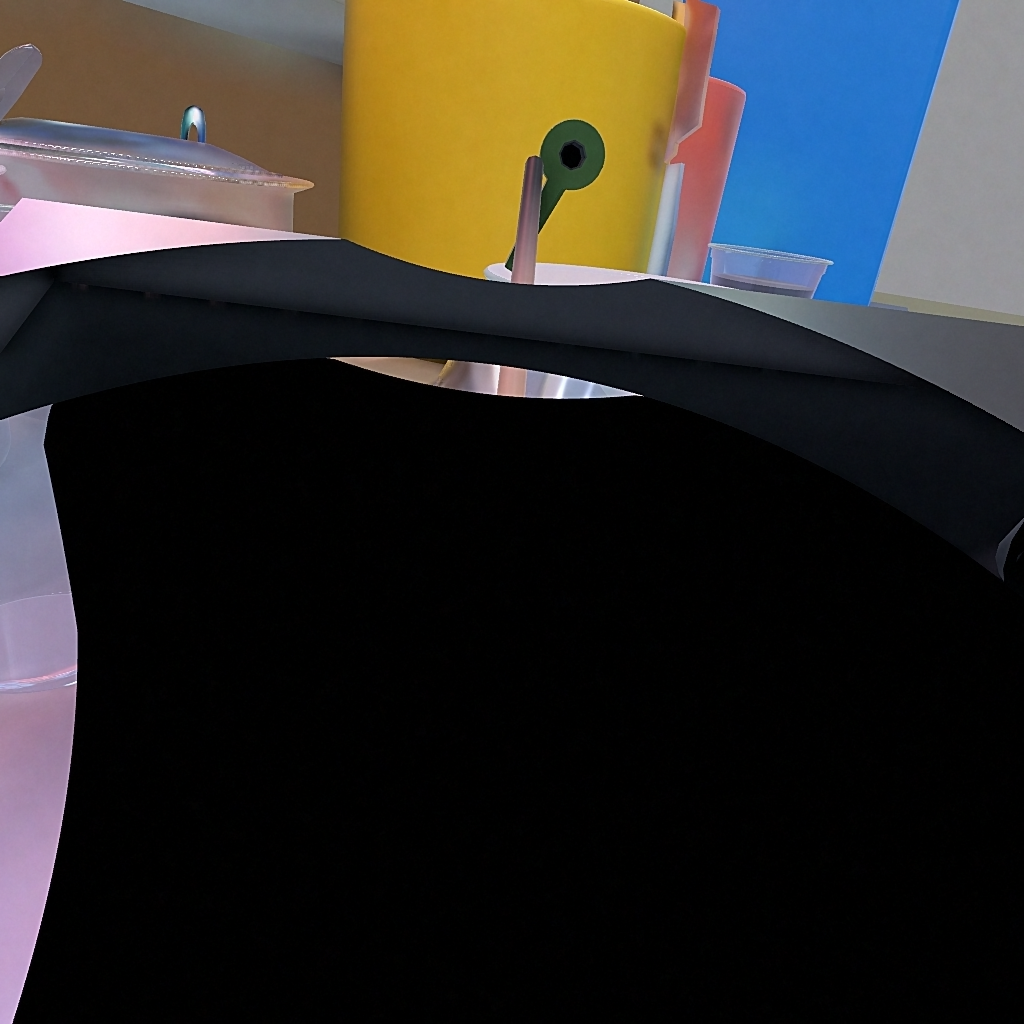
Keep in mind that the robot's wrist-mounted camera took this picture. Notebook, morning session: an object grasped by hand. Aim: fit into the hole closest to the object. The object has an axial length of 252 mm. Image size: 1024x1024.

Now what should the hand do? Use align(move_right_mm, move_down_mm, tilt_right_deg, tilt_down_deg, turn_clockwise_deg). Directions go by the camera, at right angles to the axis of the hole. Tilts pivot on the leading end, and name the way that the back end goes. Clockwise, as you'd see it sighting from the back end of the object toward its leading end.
align(10.1, -2.2, 3, -31, 0)
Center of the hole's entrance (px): (572, 155)
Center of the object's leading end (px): (534, 163)

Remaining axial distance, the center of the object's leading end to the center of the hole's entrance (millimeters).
Hard to tell when looking along the axis: probably 0 to 21 mm. A side view would settle it.
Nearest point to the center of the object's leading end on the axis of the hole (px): (573, 154)
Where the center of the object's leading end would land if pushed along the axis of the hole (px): (534, 164)
